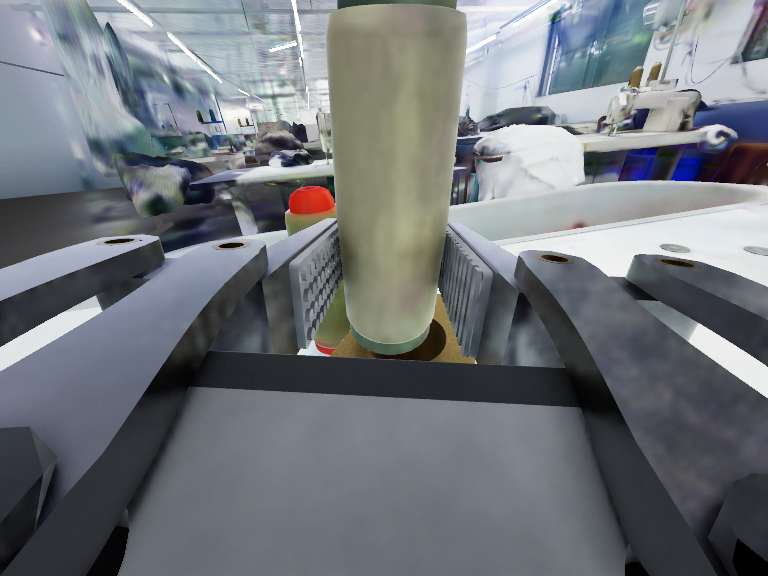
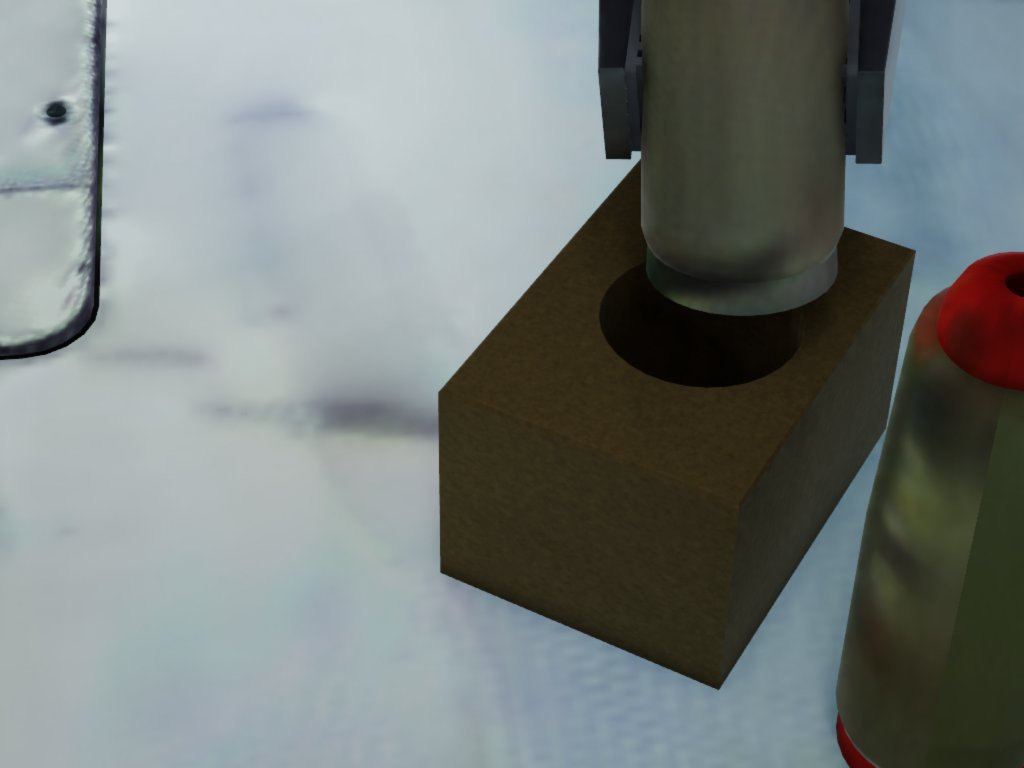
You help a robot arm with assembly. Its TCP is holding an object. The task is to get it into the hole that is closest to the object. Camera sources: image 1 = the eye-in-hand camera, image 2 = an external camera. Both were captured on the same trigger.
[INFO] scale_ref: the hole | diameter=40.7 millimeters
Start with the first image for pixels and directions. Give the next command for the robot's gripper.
Swing the object's top 4° left and 10° to the far side, pivoting on its leading end. Shift the object 6.9 mm right and 2.9 mm to the far side. Then push it straight in.
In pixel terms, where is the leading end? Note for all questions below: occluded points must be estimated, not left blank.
(389, 321)
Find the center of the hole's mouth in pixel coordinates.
(404, 335)
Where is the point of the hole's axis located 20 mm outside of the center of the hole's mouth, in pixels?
(403, 302)
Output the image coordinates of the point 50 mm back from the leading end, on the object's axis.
(391, 225)
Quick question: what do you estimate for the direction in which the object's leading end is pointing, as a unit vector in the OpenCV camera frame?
[0.00, 0.76, 0.65]
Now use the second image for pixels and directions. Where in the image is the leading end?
(741, 267)
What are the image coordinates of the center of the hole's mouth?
(701, 318)
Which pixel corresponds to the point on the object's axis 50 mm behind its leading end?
(744, 30)
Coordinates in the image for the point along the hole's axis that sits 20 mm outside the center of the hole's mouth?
(708, 239)
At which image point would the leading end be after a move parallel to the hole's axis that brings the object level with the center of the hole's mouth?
(737, 311)
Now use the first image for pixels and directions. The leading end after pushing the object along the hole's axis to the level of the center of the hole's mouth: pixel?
(391, 340)
